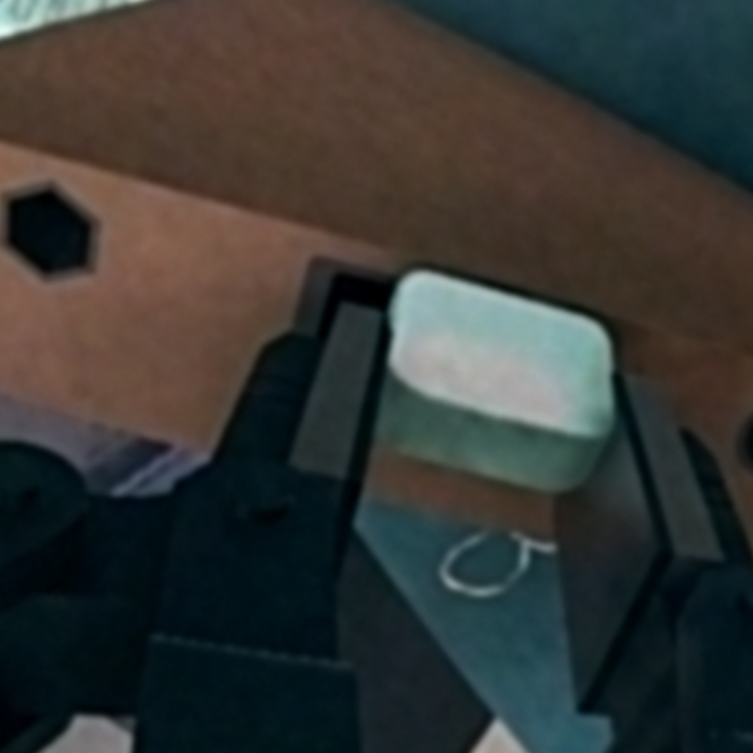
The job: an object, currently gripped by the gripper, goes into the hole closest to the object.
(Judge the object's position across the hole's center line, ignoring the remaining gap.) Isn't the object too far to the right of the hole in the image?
Yes

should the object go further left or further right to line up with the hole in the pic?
further left

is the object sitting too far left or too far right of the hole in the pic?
too far right

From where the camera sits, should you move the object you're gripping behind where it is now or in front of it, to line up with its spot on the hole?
Behind

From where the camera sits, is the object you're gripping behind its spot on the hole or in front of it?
In front

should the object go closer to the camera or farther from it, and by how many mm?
farther from the camera, 6.3 mm

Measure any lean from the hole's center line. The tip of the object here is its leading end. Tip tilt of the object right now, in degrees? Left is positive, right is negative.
-2°

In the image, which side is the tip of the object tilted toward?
Right

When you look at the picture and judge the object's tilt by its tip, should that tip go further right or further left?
The tip should go further left.
